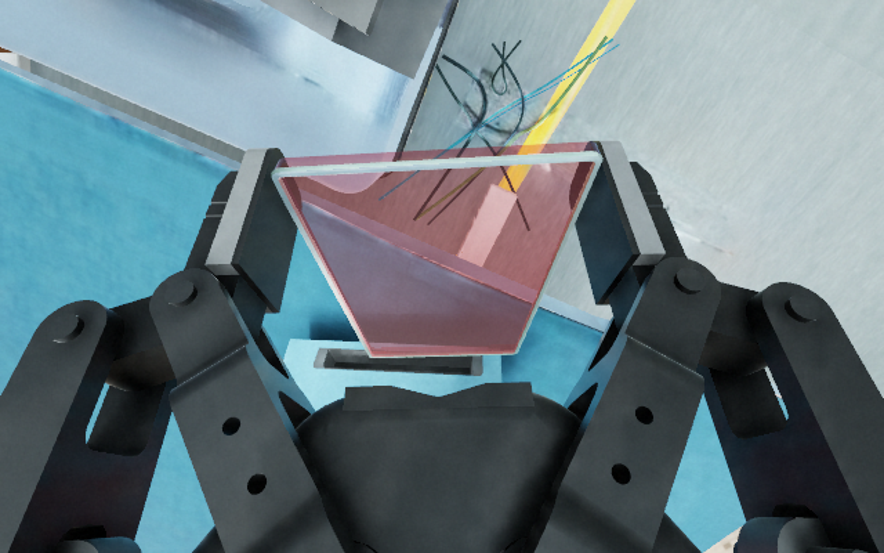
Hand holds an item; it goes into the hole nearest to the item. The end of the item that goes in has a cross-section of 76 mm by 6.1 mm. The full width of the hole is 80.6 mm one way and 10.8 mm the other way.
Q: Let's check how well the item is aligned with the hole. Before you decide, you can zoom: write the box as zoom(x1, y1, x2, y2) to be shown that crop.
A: zoom(290, 100, 660, 470)
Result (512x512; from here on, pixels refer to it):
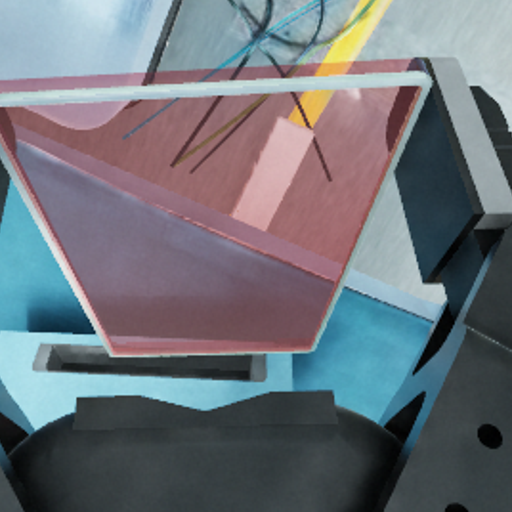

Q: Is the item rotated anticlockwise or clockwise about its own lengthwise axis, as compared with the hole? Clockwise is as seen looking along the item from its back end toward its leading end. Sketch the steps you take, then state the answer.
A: Across its leading end, its midline runs from x=113, y=351 to x=312, y=345
Matched to the hole, that would run from x=114, y=344 to x=313, y=352
So it's rolled about 4° anticlockwise
Answer: anticlockwise

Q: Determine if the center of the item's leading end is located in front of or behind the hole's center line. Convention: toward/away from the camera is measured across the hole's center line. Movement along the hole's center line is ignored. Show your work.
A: Leading end at x=212, y=348, hole at x=149, y=362
Gap along the axis ≈ 13.9 mm
Pushed straight in, it lands at x=212, y=363
Its miss has a component of 10.5 px toward the viewer
Scale that way ≈ 2.39 px/mm
Offset = 10.5 / 2.39 = 4.4 mm
Answer: in front

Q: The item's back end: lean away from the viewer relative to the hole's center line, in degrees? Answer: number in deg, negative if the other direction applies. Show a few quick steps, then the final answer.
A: Leading end at x=212, y=348
50 mm back along its center line: x=209, y=282
If it were straight, that would be at x=212, y=274
The difference has a component of 7.2 px toward the viewer
At about 2.9 px/mm, that's 7.2 / 2.9 = 2.5 mm
Its back end leans asin(2.5 / 50) = 3° that way, so its leading end points away from the viewer
Answer: -3

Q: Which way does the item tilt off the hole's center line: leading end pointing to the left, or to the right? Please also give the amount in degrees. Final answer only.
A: right, 1°

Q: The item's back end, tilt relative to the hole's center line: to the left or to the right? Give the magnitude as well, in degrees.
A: left, 1°

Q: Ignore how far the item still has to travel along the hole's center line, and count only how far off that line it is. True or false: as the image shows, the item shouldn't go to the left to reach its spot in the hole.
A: False

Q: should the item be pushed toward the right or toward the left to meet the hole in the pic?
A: toward the left
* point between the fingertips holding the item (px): x=199, y=86
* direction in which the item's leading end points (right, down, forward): [0.02, 0.55, 0.84]
